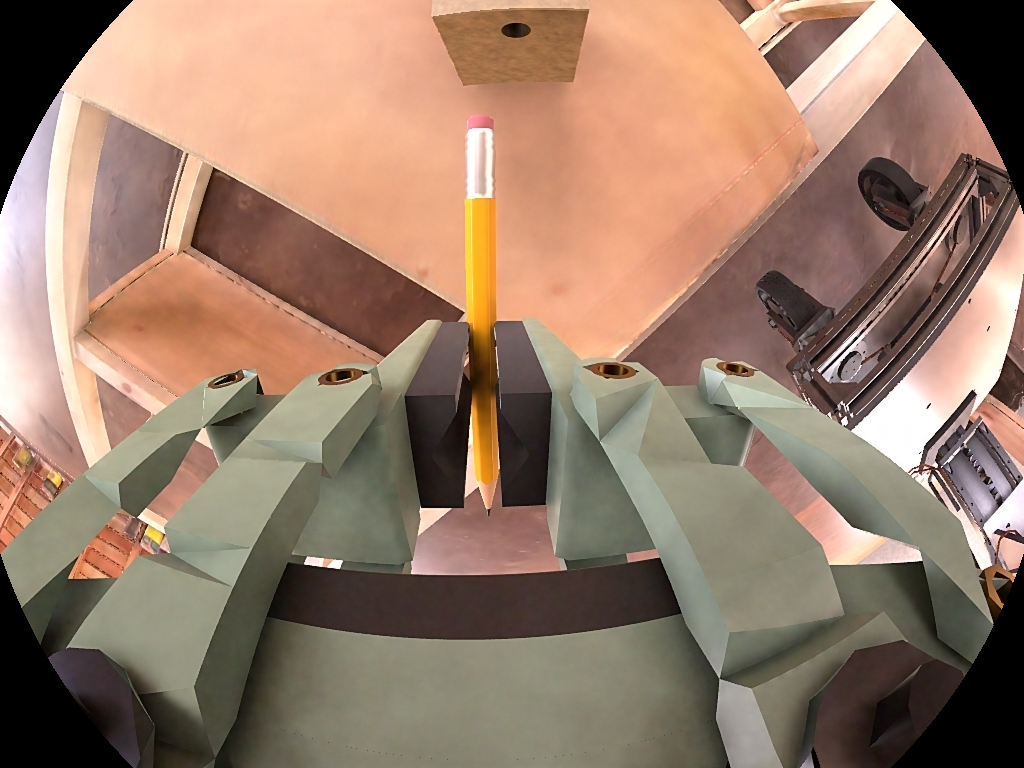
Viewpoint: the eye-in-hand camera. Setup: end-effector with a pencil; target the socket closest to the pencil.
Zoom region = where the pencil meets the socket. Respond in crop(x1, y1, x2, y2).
crop(290, 0, 620, 330)
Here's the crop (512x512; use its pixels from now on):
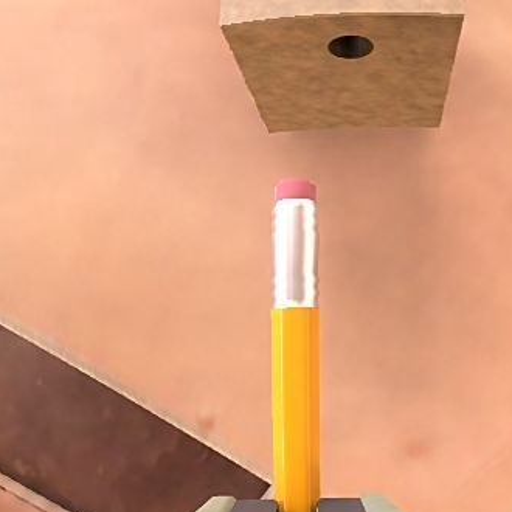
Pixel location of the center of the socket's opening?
(350, 47)
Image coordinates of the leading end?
(295, 181)
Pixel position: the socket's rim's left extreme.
(327, 47)
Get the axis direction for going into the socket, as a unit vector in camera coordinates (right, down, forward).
[-0.02, -0.95, -0.31]
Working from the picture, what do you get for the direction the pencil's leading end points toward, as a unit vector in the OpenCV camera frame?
[0.00, -0.91, -0.41]
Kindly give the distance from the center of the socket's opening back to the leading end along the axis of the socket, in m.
0.0329 m
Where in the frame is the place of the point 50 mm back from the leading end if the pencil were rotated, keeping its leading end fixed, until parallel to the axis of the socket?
(302, 479)
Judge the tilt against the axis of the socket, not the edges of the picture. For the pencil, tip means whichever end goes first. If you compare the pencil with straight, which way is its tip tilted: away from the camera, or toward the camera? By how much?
Toward the camera, 6 degrees
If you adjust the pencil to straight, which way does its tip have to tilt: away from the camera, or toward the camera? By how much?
Away from the camera, 6 degrees
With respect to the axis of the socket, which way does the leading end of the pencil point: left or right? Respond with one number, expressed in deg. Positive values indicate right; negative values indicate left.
1
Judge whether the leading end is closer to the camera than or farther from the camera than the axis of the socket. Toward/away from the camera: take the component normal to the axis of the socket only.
Closer
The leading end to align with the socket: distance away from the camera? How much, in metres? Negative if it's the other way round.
0.0060
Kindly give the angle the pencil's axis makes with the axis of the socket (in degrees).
6°
